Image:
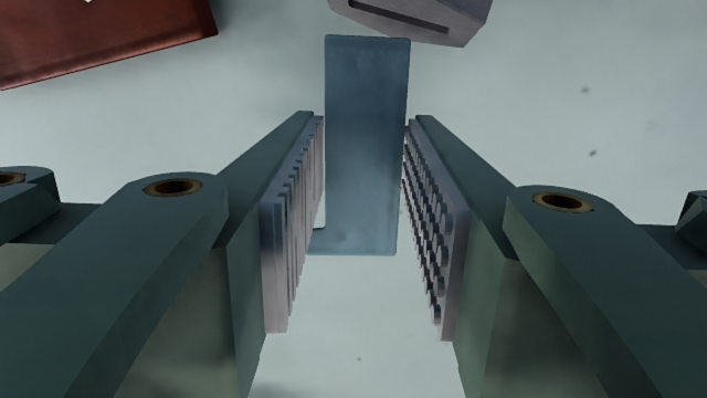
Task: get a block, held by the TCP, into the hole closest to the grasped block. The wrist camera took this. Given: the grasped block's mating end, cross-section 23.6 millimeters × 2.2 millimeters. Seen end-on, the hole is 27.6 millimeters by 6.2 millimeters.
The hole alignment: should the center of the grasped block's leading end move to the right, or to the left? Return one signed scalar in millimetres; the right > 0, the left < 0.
6.4
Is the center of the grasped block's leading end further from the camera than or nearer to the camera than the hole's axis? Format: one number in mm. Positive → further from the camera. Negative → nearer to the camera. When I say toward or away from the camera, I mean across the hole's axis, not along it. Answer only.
-0.5
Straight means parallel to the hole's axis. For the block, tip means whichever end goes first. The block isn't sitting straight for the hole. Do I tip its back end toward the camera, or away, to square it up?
Toward
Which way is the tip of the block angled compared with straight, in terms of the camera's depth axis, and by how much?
Toward the camera, 13.3°
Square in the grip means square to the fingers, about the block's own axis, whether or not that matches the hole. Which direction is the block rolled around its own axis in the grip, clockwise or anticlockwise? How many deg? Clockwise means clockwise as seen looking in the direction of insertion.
5.2° clockwise
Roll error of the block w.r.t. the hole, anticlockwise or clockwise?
clockwise
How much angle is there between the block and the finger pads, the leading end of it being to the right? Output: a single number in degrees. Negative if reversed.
2.2
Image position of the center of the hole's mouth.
(398, 17)
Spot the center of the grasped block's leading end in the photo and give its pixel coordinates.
(368, 35)
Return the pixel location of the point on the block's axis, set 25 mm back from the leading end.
(361, 129)
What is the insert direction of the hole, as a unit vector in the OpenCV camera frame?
[0.28, -0.95, -0.13]
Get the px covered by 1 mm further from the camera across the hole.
1.2
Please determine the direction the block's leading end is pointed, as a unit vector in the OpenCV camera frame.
[0.07, -0.93, -0.36]
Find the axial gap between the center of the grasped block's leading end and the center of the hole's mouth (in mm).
6.6
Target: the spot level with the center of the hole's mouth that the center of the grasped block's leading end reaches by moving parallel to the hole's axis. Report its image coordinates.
(375, 9)
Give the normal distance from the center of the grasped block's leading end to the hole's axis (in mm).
6.4
